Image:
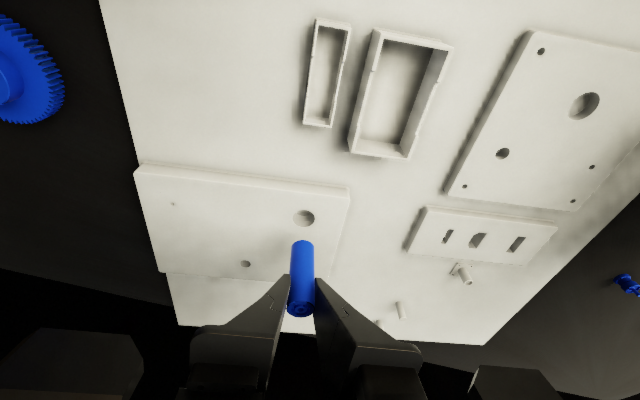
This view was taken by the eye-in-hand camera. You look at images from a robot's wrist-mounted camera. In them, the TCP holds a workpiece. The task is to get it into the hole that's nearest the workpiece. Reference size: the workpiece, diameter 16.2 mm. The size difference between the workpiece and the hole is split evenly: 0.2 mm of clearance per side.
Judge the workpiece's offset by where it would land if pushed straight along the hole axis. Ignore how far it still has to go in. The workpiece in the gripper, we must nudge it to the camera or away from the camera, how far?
To the camera, 5.7 mm.
